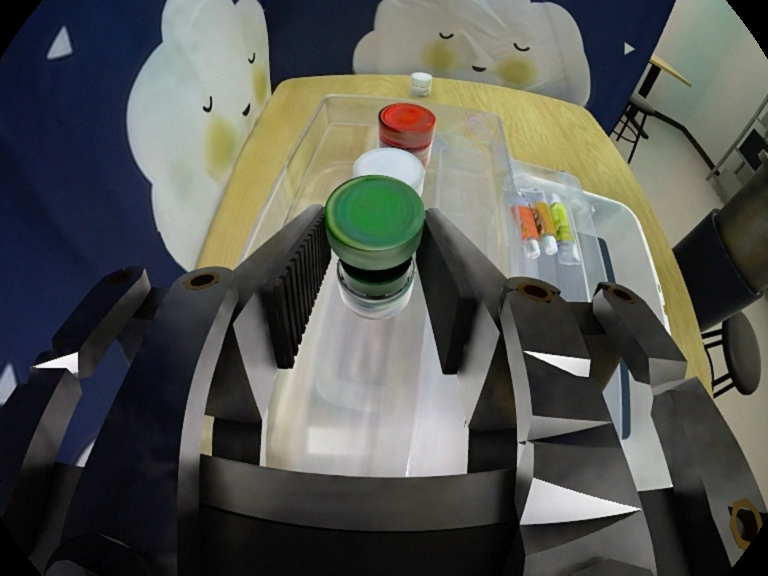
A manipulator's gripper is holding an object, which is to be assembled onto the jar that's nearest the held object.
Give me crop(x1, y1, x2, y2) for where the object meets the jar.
crop(290, 180, 460, 350)
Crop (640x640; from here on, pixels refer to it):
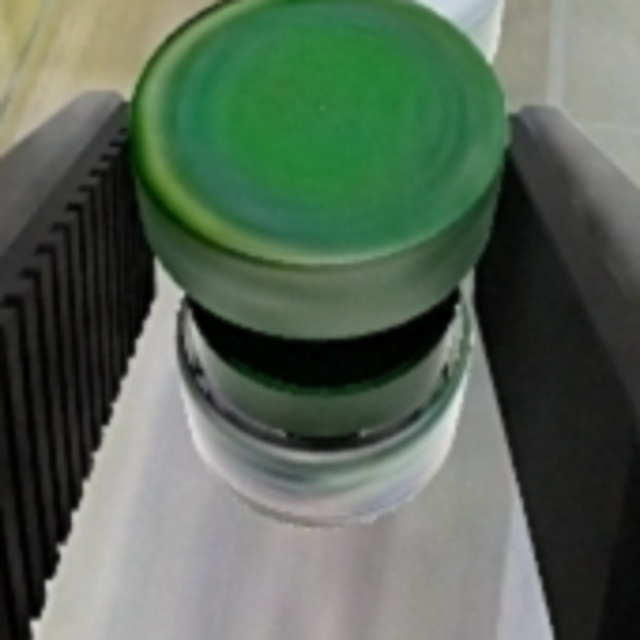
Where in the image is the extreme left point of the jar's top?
(184, 275)
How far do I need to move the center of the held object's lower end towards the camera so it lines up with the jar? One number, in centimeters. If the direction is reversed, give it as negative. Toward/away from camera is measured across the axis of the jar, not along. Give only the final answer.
0.27
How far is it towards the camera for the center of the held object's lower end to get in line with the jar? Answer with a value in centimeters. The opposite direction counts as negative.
0.27
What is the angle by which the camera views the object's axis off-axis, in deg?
37°
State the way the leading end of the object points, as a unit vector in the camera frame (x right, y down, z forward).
[-0.03, 0.44, 0.90]
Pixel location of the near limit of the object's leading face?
(318, 342)
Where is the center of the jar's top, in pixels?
(322, 274)
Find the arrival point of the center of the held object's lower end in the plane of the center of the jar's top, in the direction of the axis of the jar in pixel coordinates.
(318, 252)
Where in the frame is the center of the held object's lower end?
(317, 187)
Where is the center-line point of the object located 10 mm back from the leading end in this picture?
(318, 118)
